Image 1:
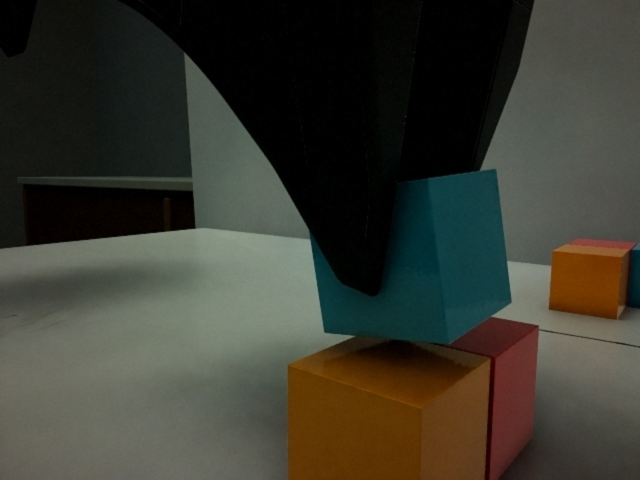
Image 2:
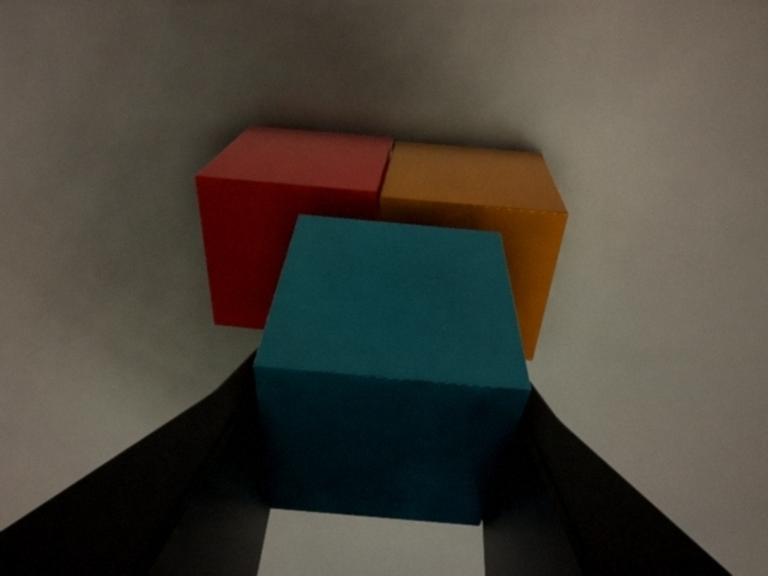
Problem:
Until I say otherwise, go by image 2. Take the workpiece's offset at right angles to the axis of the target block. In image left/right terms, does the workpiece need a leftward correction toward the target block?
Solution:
No
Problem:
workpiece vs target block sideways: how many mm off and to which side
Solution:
15.5 mm, left
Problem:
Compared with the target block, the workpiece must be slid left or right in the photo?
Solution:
Right
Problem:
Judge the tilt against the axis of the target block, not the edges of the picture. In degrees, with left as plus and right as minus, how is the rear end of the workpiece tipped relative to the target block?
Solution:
-3°
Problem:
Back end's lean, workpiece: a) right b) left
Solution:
a
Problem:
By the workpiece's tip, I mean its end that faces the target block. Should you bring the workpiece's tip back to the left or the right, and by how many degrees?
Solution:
The right, 3°
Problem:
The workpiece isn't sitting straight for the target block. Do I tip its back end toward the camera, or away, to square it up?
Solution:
Toward
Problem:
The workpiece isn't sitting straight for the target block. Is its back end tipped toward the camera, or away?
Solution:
Away
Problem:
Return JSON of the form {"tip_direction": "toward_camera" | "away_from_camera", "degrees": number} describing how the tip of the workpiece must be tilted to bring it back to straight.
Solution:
{"tip_direction": "away_from_camera", "degrees": 8}
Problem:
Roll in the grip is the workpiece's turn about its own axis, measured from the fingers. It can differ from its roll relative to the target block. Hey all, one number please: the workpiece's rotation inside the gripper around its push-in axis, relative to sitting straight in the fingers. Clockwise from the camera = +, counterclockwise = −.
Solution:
2°
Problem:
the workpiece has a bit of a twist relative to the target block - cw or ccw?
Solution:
cw
